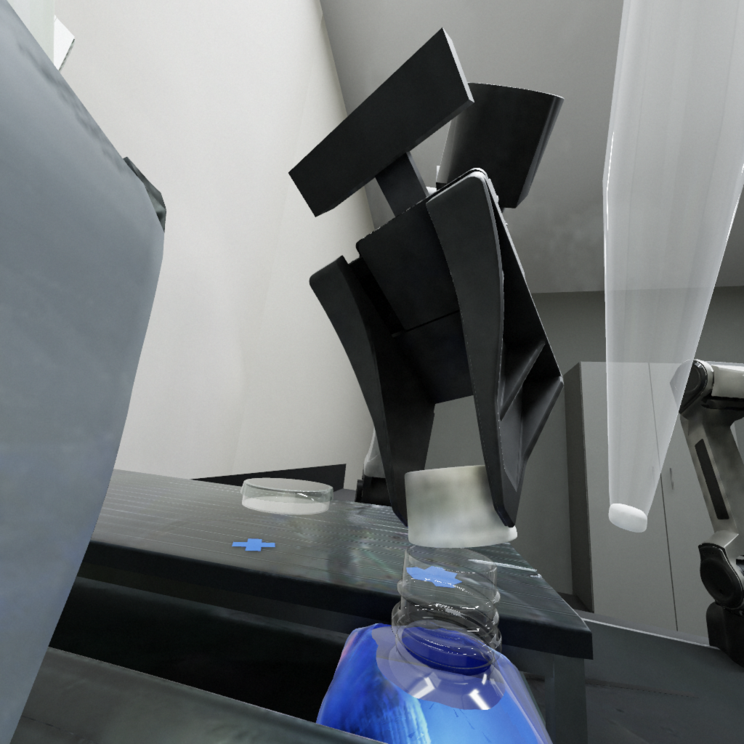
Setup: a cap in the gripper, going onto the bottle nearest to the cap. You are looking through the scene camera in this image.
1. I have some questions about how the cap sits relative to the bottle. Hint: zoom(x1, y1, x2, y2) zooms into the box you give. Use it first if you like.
zoom(370, 450, 550, 630)
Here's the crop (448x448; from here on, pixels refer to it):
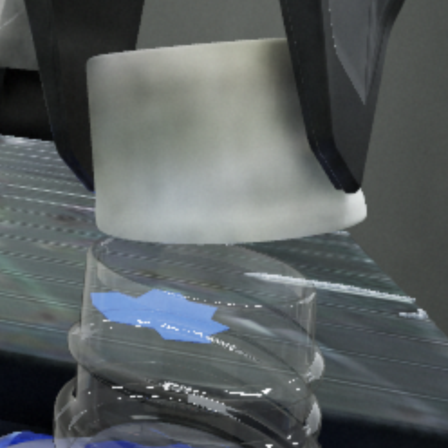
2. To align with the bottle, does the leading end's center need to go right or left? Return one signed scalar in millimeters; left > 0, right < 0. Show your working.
Leading end at (227, 218), bottle at (198, 263)
Gap along the axis ≈ 6.6 mm
Pushed straight on, it lands at (225, 265)
Its miss has a component of 27.4 px right
Scale that way ≈ 6.85 px/mm
Offset = 27.4 / 6.85 = 4.0 mm
So: +4.0
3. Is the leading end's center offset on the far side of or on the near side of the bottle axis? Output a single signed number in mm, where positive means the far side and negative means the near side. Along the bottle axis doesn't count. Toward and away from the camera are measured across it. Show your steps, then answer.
Leading end at (227, 218), bottle at (198, 263)
Gap along the axis ≈ 6.6 mm
Pushed straight on, it lands at (225, 265)
Its miss has a component of 2.7 px to the far side
Scale that way ≈ 1.86 px/mm
Offset = 2.7 / 1.86 = 1.5 mm
So: +1.5
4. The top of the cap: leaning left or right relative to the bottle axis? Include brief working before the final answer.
Leading end at (227, 218)
20 mm back along its center line: (206, 82)
If it were straight, that would be at (231, 83)
The difference has a component of 25.4 px left
At about 6.42 px/mm, that's 25.4 / 6.42 = 4.0 mm
Its top leans asin(4.0 / 20) = 12° that way, so its leading end points right
So: Left
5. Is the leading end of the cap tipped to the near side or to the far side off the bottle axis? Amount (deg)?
Near side, 3°
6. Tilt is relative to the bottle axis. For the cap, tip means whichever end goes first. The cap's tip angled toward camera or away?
toward
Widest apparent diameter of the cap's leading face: 271 px
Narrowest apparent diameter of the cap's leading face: 45 px
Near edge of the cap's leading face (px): (226, 244)
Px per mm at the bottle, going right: 6.8
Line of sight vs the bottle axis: 75°
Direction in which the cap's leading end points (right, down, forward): [0.08, 0.94, -0.34]
